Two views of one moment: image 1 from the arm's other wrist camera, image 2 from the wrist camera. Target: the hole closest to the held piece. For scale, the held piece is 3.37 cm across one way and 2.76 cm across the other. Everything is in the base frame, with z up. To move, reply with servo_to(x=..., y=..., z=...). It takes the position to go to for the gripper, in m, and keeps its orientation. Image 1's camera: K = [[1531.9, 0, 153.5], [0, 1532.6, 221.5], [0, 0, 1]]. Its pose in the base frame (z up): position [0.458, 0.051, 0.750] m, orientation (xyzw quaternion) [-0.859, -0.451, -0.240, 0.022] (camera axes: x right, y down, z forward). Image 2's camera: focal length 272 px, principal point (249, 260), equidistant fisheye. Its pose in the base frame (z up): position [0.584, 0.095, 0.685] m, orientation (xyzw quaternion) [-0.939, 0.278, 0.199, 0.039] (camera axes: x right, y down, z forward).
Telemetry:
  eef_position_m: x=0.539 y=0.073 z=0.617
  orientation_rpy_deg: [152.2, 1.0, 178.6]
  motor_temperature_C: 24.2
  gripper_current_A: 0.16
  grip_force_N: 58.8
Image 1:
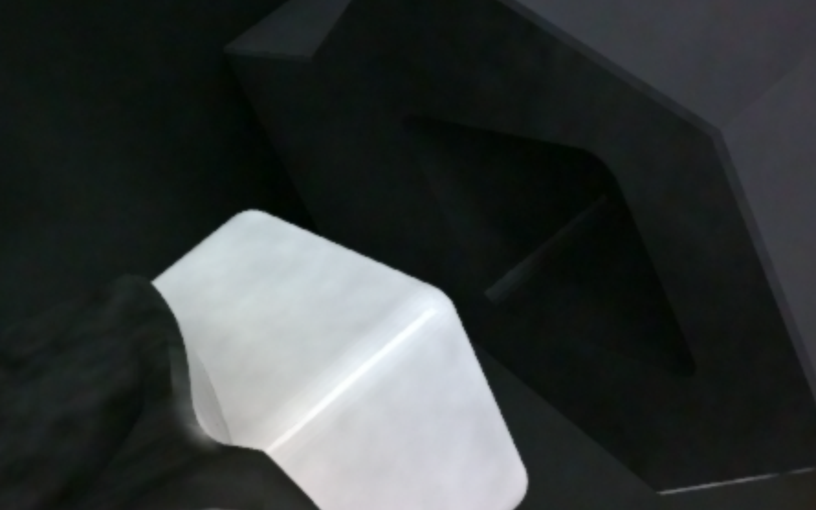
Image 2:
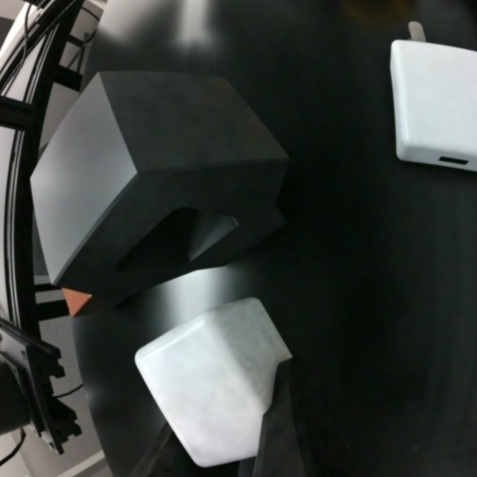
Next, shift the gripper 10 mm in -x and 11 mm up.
servo_to(x=0.529, y=0.073, z=0.628)
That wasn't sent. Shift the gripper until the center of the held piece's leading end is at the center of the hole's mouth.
servo_to(x=0.544, y=0.095, z=0.613)
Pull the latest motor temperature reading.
24.2 C
